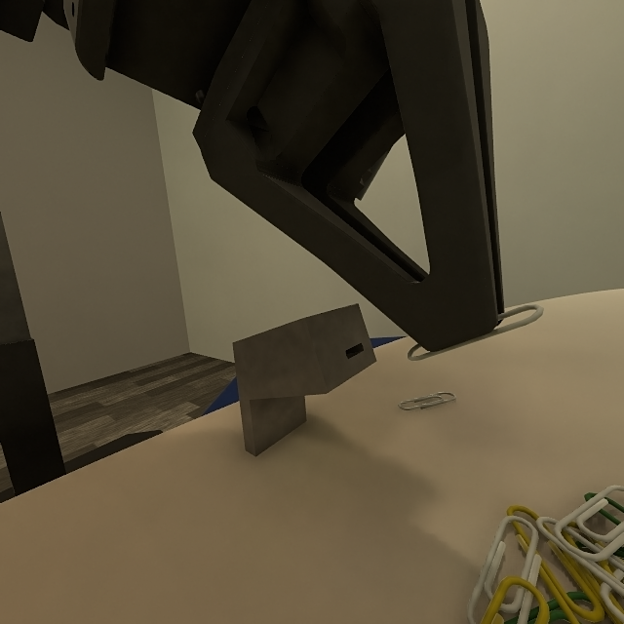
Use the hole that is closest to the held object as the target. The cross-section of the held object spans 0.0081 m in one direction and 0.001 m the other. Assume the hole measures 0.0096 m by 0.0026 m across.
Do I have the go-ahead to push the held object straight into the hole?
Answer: No. Tilt the held object's tail end 10 deg down in the image, pivoting on its leading end. Twist it 18 deg clockwise, as seen from its tail end. Move the held object 3.8 mm up in the image. Then push it straight in.
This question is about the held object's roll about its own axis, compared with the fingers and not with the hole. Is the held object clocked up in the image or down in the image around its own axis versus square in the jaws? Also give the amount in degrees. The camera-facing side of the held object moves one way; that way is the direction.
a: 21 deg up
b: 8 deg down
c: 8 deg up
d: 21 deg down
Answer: d
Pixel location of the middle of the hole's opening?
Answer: (355, 350)
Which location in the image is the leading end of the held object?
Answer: (407, 355)
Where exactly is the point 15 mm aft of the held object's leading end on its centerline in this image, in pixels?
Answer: (466, 334)
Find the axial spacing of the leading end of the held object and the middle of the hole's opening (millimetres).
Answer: 15.8
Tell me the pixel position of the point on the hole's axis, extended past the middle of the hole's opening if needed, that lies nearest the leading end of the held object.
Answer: (404, 340)
